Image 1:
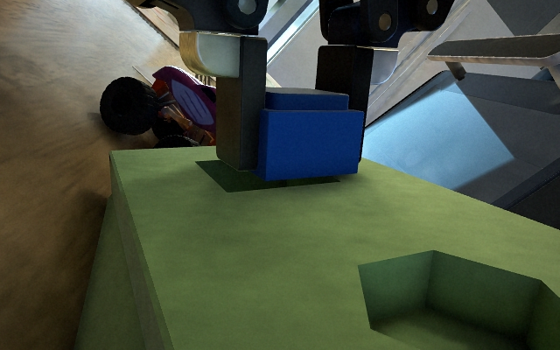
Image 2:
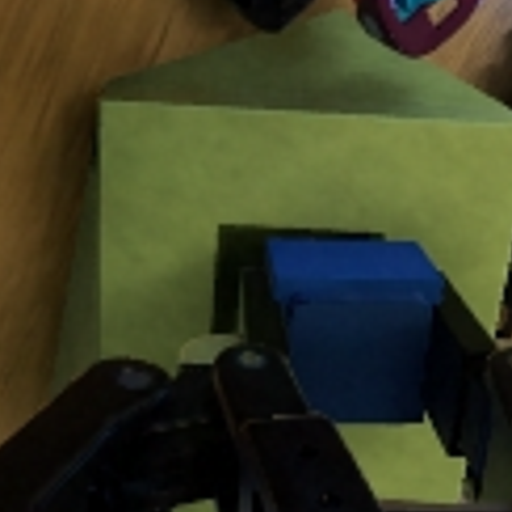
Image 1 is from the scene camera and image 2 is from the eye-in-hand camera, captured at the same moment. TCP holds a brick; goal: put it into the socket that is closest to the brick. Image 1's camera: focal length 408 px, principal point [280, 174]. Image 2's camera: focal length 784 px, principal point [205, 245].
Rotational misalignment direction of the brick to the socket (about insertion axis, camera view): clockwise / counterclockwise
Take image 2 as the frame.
counterclockwise
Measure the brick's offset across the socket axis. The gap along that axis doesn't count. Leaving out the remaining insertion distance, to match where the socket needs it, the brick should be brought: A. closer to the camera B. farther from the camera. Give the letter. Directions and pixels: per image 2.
A
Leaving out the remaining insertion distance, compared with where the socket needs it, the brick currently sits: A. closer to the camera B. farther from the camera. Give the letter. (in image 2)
B
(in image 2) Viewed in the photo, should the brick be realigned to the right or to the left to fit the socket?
Left
